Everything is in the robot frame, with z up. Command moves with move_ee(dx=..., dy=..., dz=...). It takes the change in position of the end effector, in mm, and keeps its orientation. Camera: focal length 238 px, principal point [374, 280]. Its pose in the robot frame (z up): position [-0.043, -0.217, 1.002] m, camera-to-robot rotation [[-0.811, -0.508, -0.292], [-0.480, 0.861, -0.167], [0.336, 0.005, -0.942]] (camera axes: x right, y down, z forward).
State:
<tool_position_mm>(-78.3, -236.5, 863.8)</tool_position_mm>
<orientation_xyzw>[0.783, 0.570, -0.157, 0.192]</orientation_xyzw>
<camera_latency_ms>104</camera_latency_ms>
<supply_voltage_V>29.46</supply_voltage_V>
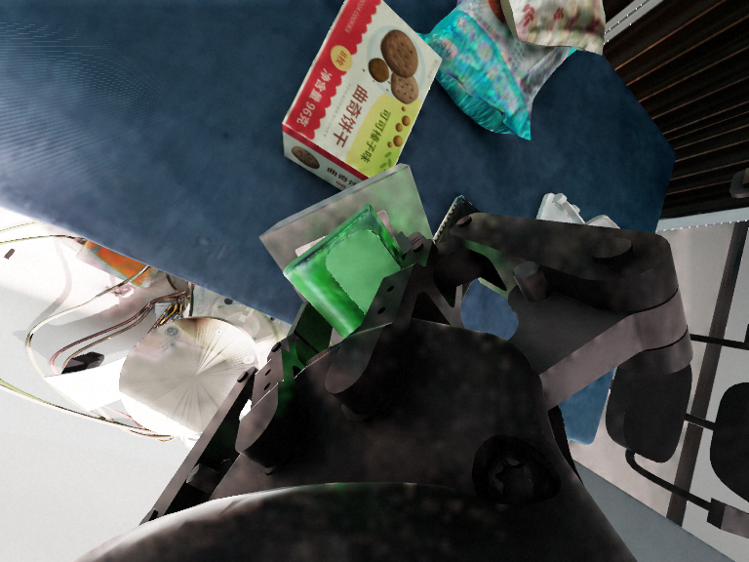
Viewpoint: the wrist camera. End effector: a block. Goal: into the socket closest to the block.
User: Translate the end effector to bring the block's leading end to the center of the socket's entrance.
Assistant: move_ee(dx=-3.1, dy=-2.8, dz=-13.0)

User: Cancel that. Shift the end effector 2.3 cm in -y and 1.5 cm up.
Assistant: move_ee(dx=0.0, dy=-23.0, dz=15.0)
